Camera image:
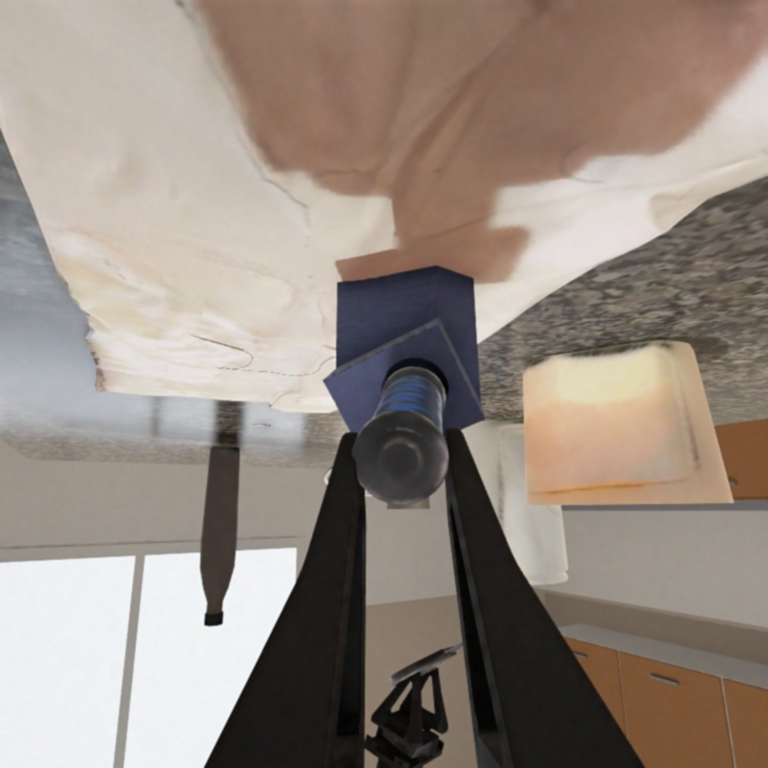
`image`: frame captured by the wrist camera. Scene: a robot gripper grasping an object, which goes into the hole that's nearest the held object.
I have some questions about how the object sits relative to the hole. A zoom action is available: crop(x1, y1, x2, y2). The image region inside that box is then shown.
crop(290, 270, 510, 490)
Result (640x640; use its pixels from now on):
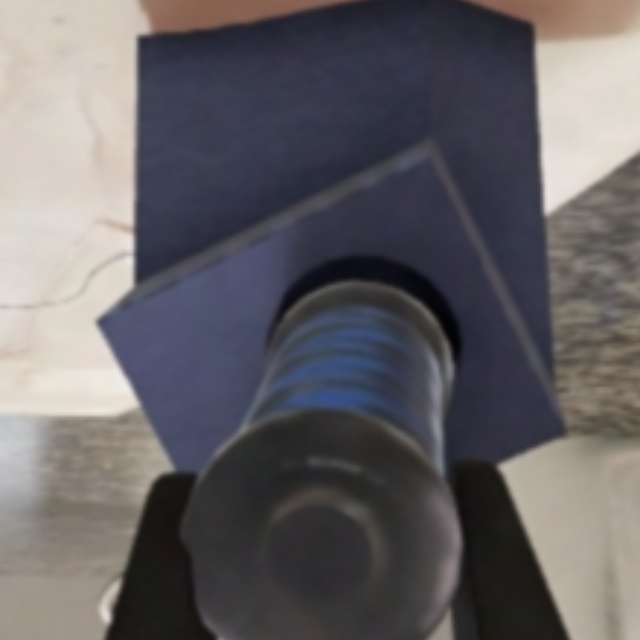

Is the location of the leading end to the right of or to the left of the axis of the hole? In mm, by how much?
1 mm right

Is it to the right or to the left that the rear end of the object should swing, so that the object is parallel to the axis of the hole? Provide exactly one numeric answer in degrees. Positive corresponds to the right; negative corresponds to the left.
-1

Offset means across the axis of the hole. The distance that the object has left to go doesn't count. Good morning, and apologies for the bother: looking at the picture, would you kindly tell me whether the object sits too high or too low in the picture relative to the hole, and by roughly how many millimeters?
Too high, by 2 mm

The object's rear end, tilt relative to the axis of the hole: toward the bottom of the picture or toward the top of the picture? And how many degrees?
1° up

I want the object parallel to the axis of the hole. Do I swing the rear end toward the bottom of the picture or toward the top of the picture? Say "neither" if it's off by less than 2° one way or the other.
neither
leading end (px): x=359, y=370
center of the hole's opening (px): x=363, y=352
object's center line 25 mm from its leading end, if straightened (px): x=342, y=436
